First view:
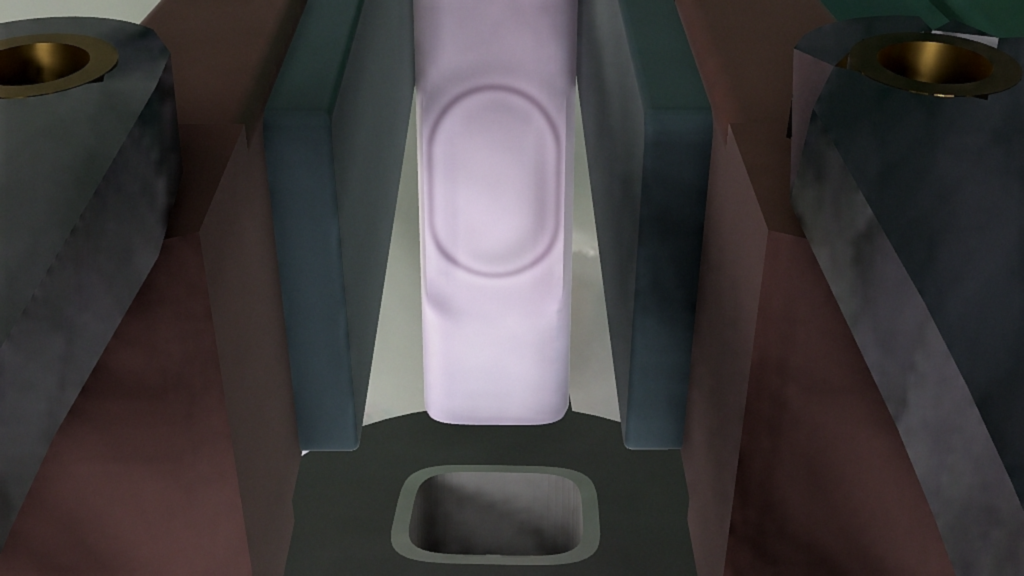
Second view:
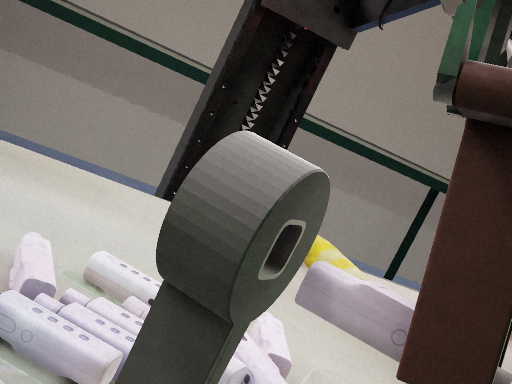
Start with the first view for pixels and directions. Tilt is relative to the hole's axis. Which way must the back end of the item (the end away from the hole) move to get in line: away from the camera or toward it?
Away from the camera
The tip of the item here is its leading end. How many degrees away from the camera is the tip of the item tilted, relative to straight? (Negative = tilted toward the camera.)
2°
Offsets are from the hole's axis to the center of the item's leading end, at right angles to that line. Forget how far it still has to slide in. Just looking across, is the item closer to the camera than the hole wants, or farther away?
farther away
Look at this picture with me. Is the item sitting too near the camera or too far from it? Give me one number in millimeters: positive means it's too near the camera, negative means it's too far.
-3.8 mm
